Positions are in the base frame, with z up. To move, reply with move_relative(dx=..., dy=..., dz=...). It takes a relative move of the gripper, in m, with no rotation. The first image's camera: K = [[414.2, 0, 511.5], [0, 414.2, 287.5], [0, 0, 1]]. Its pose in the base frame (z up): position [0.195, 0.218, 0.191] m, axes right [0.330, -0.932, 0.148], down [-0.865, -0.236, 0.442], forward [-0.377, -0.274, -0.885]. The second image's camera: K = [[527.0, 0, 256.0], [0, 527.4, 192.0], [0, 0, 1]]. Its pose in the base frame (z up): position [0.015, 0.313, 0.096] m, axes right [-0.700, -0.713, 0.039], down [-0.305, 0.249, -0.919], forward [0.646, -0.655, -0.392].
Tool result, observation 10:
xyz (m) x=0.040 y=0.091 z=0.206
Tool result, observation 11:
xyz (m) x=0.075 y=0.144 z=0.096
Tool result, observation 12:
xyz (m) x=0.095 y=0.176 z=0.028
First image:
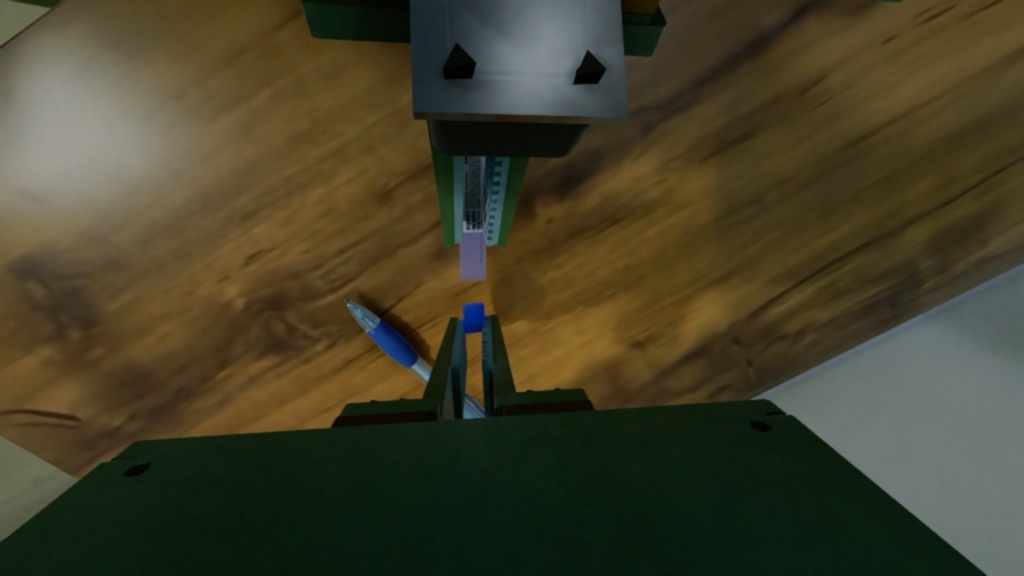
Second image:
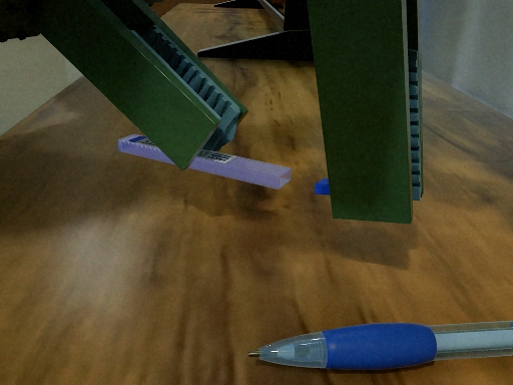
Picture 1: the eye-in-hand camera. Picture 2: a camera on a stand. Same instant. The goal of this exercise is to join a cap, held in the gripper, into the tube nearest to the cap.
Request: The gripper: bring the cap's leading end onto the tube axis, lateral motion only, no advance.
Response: move_relative(dx=0.000, dy=0.000, dz=0.000)
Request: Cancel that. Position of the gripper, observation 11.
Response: x=0.075 y=0.144 z=0.096
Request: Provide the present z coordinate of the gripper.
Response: 0.028
